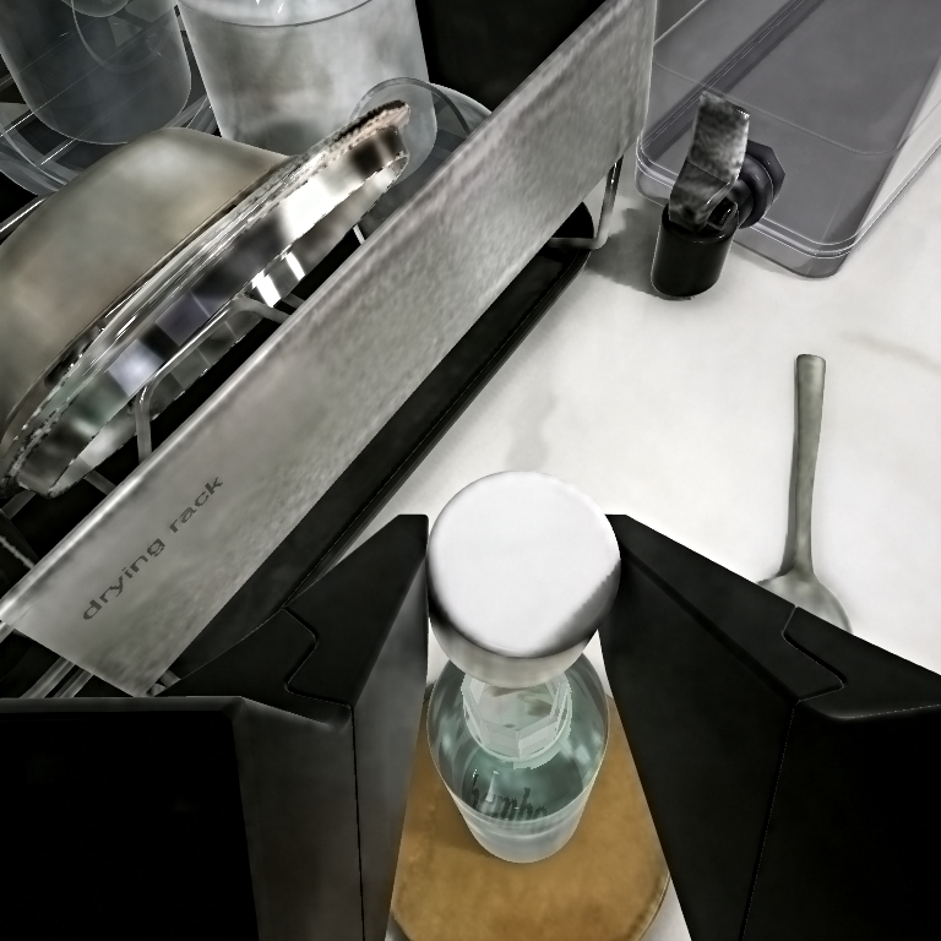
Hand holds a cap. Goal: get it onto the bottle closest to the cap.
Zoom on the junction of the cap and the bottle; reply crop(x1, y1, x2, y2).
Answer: crop(320, 470, 690, 840)
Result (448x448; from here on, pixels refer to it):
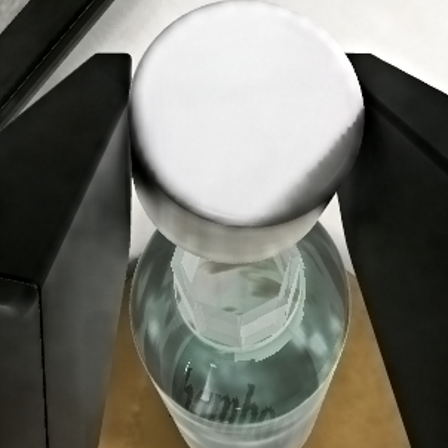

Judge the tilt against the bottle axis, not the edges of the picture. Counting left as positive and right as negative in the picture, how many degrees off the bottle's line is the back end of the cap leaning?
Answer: -5°

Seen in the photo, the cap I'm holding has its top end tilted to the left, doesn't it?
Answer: No

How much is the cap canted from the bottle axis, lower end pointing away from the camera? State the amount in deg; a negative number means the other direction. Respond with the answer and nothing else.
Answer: 6

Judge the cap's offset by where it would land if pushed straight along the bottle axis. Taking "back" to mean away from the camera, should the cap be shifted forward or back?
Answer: forward

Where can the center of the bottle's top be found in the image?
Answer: [235, 259]

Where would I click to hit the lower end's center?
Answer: [232, 160]

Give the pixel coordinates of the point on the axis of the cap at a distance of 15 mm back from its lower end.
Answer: [242, 123]

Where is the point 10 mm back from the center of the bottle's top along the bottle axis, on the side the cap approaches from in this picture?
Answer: [234, 239]

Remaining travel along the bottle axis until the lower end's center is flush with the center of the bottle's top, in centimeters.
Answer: Unclear from nearly end-on: roughly 1.90 to 3.30 cm. A side view would settle it.

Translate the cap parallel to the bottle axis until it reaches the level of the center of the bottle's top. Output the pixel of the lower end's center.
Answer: [236, 232]

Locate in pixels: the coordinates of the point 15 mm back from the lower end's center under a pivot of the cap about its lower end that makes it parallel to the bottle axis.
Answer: [229, 109]

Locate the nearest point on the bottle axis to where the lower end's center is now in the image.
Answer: [231, 191]
